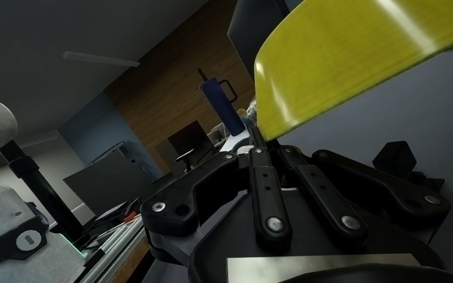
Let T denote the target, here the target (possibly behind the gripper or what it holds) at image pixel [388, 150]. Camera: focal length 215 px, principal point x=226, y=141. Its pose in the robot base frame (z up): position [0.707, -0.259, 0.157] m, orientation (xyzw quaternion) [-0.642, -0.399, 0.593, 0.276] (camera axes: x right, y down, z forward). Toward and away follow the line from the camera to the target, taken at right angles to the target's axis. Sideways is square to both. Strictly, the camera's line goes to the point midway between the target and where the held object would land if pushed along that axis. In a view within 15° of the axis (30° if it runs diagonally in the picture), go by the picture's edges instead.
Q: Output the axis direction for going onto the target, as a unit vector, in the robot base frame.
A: [0.00, 0.00, -1.00]
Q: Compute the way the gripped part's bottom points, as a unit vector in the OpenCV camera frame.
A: [0.46, 0.89, -0.09]
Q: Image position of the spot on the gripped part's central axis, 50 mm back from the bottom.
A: x=328, y=39
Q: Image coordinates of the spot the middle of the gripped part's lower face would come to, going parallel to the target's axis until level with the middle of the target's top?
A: x=389, y=148
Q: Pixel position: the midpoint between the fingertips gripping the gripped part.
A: x=259, y=137
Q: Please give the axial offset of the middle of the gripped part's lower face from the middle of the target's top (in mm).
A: 50.9 mm
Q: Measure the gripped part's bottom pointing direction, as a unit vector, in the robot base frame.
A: [0.24, -0.08, -0.97]
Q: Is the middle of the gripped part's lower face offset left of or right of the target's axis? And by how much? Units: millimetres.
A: Right, 1.6 mm
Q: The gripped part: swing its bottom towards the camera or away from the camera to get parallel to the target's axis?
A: Away
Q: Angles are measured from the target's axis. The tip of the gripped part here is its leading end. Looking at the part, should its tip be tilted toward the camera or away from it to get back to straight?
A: away
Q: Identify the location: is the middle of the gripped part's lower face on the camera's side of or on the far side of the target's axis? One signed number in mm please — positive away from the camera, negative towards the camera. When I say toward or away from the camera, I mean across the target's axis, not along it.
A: 2.3
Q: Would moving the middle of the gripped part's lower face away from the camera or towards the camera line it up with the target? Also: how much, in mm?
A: Towards, 2.3 mm
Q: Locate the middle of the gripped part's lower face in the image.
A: x=361, y=94
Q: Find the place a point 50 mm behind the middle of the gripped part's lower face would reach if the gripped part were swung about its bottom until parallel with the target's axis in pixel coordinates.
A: x=330, y=36
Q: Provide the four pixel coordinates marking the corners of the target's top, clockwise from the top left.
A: x=386, y=141, x=406, y=139, x=390, y=160, x=370, y=161
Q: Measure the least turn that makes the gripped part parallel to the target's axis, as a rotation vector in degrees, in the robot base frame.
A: [4, 14, 0]
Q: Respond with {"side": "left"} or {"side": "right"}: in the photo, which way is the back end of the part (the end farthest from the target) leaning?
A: {"side": "left"}
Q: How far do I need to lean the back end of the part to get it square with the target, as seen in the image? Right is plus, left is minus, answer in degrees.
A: 2°
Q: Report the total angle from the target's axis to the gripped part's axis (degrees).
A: 15°
